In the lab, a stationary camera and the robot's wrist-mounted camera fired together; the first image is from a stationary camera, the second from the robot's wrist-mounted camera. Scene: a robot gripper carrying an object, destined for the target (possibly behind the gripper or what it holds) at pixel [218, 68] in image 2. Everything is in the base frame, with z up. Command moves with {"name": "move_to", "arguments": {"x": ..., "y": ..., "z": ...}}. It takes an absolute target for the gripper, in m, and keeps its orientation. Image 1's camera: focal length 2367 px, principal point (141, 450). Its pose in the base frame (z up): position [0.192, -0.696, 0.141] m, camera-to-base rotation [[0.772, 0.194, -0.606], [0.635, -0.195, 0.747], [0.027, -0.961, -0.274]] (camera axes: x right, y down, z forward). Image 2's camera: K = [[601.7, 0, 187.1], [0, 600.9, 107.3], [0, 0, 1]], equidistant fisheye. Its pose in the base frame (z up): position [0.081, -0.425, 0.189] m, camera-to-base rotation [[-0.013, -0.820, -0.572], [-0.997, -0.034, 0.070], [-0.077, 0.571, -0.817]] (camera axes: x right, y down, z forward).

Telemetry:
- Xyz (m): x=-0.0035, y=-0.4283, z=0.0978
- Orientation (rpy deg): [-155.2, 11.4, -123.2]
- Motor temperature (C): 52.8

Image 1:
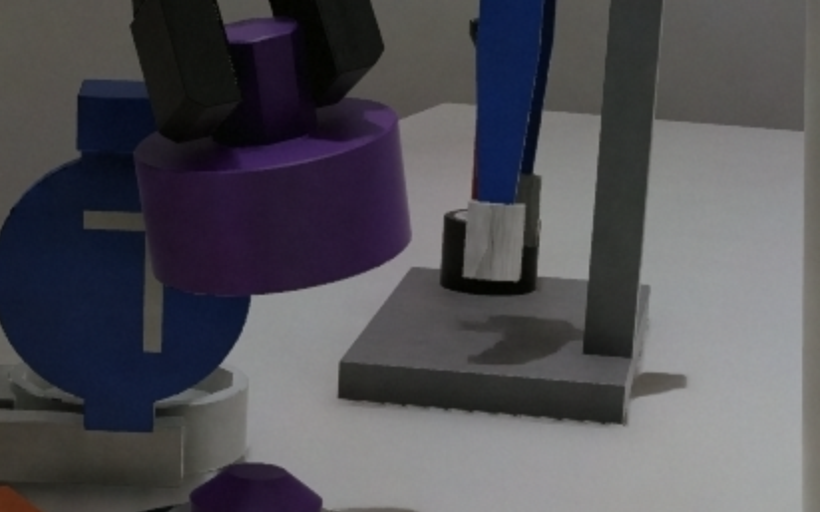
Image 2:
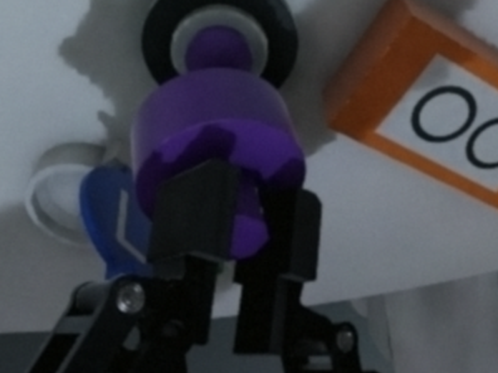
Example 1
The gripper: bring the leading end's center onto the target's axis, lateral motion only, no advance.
{"name": "move_to", "arguments": {"x": -0.0057, "y": -0.4290, "z": 0.0978}}
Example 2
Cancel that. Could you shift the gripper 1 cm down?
{"name": "move_to", "arguments": {"x": -0.0035, "y": -0.4283, "z": 0.0878}}
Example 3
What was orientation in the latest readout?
[-155.2, 11.4, -123.2]
